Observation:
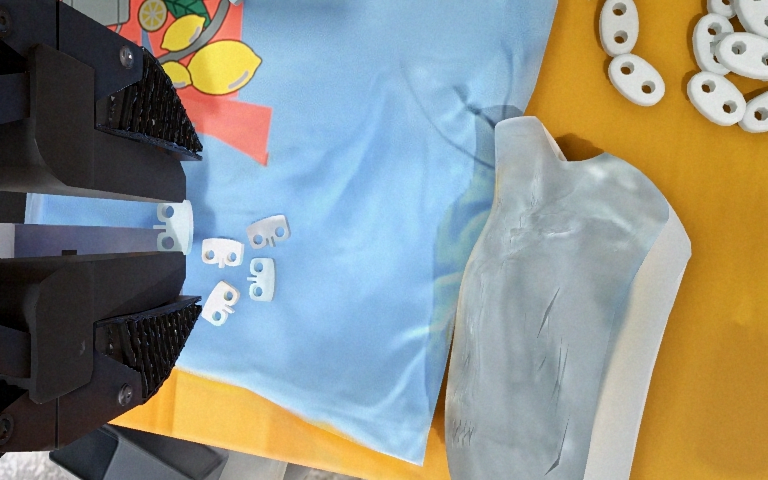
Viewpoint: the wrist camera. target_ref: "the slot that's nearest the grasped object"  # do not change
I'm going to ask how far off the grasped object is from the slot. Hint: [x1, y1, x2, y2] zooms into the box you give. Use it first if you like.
[20, 90, 310, 380]
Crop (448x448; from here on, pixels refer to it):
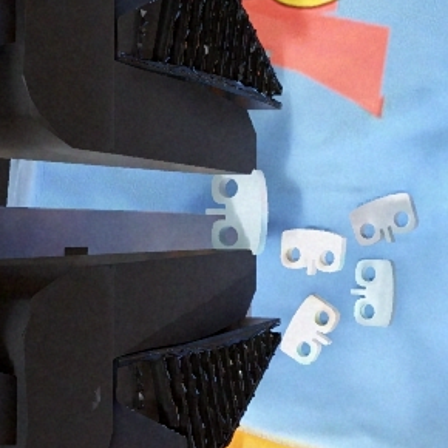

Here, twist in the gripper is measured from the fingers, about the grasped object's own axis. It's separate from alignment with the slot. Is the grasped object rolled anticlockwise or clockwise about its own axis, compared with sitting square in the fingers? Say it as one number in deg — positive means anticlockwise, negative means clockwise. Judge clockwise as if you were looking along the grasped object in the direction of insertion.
0

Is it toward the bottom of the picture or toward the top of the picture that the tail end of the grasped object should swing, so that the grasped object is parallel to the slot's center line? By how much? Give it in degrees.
1° down

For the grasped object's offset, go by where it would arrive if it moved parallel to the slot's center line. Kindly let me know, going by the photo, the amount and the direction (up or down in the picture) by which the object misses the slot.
Up, 19.2 mm

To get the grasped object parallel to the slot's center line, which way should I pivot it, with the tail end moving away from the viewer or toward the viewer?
toward

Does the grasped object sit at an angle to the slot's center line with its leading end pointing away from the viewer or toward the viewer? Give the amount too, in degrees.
6° toward

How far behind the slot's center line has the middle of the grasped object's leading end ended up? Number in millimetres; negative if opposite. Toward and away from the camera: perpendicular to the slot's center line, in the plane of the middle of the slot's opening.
+8.5
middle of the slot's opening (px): [75, 298]
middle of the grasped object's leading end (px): [209, 211]
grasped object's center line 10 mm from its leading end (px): [254, 212]
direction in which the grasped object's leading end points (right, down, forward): [-0.99, -0.01, 0.11]
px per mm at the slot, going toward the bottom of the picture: 4.8
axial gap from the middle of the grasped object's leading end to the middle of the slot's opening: 24.9 mm
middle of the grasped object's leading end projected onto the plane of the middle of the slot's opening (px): [108, 209]
